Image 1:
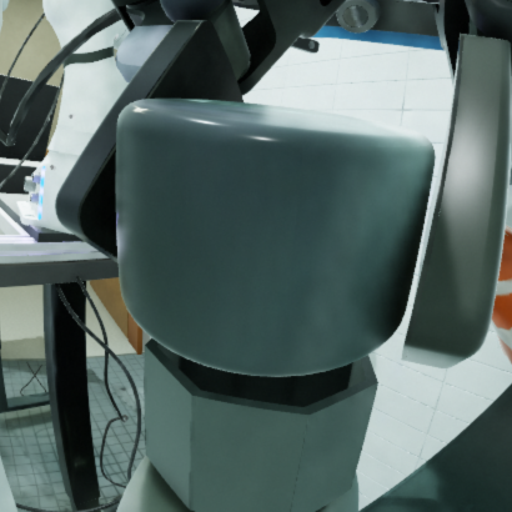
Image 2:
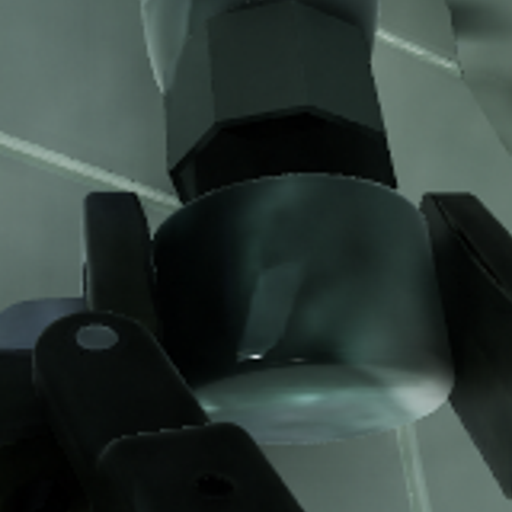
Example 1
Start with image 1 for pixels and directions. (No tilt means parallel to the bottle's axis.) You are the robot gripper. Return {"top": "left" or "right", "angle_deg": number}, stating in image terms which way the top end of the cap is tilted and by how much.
{"top": "left", "angle_deg": 2}
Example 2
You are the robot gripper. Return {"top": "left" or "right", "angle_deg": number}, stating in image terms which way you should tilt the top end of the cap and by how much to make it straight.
{"top": "right", "angle_deg": 2}
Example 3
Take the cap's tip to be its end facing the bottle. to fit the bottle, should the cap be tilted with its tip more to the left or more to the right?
left
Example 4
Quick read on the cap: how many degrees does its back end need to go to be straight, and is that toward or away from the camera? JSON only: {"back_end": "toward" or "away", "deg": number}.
{"back_end": "away", "deg": 12}
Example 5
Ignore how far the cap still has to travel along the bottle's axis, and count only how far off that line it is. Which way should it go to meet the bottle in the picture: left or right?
Right
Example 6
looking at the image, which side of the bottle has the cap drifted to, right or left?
left
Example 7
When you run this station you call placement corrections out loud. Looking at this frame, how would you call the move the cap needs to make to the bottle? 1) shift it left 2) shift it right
2
